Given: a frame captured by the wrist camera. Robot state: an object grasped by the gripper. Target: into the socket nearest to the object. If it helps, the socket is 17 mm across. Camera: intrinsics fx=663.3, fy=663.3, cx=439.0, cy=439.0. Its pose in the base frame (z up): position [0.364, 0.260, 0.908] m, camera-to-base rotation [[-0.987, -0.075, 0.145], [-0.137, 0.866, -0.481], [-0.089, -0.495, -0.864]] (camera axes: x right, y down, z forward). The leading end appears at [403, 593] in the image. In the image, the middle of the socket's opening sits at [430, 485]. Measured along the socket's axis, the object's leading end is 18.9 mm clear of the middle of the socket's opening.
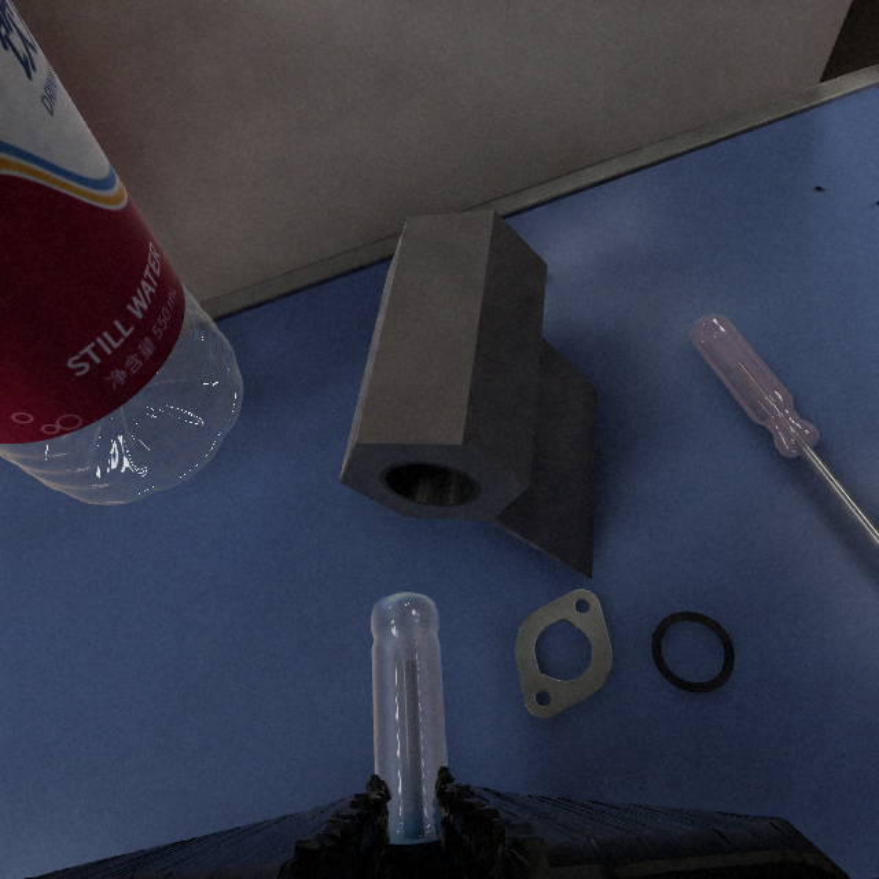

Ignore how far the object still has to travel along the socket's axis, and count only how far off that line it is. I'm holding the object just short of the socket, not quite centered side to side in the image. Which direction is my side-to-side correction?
Rightward.
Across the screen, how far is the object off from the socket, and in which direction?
1.6 mm to the left
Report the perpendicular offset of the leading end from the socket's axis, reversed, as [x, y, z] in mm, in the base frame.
[-3.0, 0.0, 7.4]
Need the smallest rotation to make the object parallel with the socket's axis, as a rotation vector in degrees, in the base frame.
[8, 0, -11]
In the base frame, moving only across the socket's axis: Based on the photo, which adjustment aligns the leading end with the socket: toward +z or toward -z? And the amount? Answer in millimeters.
7.4 mm +z
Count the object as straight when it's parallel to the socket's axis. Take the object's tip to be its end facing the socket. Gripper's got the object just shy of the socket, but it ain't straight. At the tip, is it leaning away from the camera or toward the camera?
Toward
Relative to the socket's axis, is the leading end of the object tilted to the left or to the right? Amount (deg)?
12° left
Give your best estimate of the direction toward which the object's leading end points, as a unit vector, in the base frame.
[0.19, -0.97, 0.14]
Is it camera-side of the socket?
No.
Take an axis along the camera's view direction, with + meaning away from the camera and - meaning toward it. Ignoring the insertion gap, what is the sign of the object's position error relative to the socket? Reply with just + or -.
+
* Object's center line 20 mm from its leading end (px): [408, 709]
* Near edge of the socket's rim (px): [433, 465]
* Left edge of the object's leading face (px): [376, 594]
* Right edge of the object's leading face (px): [430, 591]
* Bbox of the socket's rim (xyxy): [385, 464, 475, 504]
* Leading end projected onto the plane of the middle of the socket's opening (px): [419, 500]
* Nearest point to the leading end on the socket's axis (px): [414, 582]
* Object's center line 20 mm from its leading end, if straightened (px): [384, 707]
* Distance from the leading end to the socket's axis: 7.9 mm
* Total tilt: 14°
